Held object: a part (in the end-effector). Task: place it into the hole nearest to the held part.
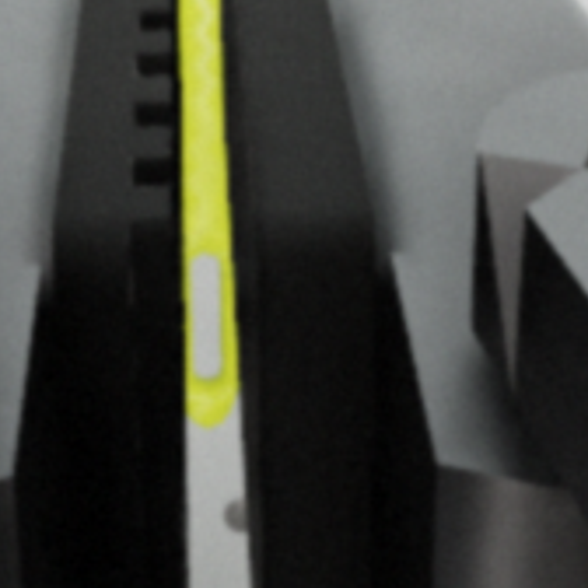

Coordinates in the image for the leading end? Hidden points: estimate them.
x=208, y=425
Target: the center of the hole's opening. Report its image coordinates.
x=270, y=514
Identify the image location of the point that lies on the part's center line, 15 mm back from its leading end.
x=203, y=202
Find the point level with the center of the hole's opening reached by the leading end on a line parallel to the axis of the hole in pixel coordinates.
x=209, y=519
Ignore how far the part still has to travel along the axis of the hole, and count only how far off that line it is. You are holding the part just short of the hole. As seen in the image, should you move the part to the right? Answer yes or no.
Yes
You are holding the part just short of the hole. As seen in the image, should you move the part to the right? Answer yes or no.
Yes
